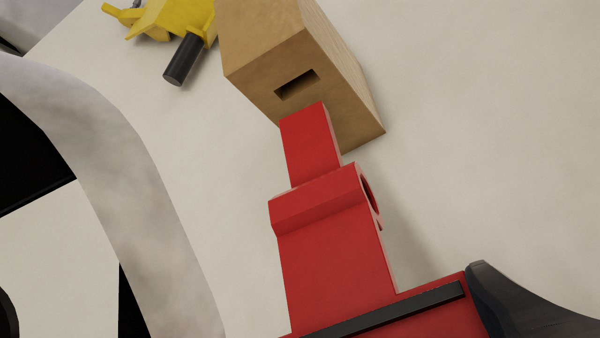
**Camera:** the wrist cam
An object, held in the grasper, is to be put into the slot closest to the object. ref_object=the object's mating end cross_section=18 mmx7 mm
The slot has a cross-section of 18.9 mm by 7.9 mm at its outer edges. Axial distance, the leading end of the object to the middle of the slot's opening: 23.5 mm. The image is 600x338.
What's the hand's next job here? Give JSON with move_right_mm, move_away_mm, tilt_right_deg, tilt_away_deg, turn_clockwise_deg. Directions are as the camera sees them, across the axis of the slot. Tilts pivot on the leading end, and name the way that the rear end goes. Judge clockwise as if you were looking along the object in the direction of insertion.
{"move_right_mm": 0.7, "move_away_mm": 7.0, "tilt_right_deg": 1, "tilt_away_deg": 4, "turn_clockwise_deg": -6}
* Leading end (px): [303, 115]
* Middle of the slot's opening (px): [297, 85]
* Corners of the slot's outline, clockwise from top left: [273, 91], [311, 68], [321, 79], [283, 101]
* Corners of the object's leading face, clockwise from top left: [277, 120], [321, 99], [328, 111], [286, 131]
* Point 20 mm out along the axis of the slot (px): [306, 120]
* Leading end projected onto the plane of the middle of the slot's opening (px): [292, 73]
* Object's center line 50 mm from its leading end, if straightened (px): [332, 228]
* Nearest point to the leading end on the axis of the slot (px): [308, 127]
